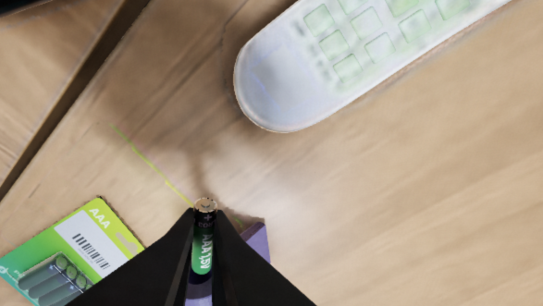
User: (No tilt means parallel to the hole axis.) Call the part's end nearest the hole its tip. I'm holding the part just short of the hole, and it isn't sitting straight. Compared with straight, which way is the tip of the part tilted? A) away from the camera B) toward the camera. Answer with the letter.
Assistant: A

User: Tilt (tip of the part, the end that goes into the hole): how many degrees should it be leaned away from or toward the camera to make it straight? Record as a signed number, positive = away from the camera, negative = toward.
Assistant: -16°

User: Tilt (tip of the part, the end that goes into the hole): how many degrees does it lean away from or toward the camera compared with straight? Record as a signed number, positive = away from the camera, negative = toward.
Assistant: 16°

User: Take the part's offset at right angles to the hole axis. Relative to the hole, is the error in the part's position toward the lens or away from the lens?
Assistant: Toward the lens

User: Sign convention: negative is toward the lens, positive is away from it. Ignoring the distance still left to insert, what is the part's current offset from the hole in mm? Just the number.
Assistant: -2.1

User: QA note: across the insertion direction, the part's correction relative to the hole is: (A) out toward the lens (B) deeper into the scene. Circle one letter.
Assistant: B

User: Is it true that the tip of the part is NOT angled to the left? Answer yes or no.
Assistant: no

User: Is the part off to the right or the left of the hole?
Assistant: It's off to the right.
